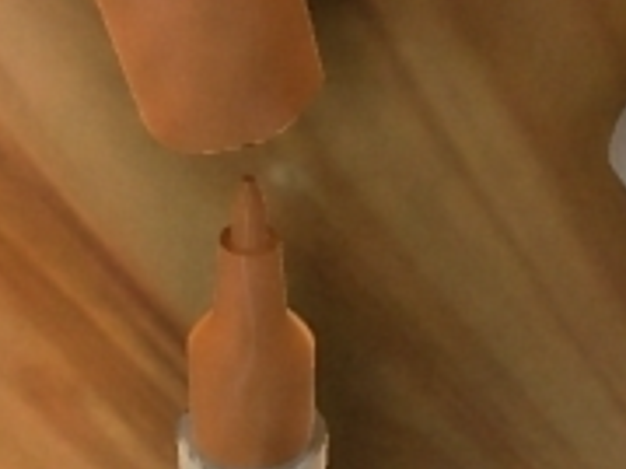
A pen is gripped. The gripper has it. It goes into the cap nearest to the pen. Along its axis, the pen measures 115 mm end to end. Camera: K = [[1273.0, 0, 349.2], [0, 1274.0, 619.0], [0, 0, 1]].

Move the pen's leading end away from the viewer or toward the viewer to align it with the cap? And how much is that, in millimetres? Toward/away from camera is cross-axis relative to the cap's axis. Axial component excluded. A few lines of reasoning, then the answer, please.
Leading end at [248, 178], cap at [234, 100]
Gap along the axis ≈ 4.7 mm
Pushed straight in, it lands at [229, 119]
Its miss has a component of 16.5 px toward the viewer
Scale that way ≈ 8.07 px/mm
Offset = 16.5 / 8.07 = 2.0 mm
Answer: 2.0 mm away
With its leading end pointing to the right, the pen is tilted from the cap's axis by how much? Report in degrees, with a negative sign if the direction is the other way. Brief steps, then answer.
Leading end at [248, 178]
20 mm back along its center line: [251, 391]
If it were straight, that would be at [315, 383]
The difference has a component of 62.6 px to the left
At about 12.12 px/mm, that's 62.6 / 12.12 = 5.2 mm
Its tail end leans asin(5.2 / 20) = 15° that way, so its leading end points to the right
Answer: 15
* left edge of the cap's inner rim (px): [157, 126]
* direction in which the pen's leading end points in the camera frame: [0.05, -0.60, -0.79]
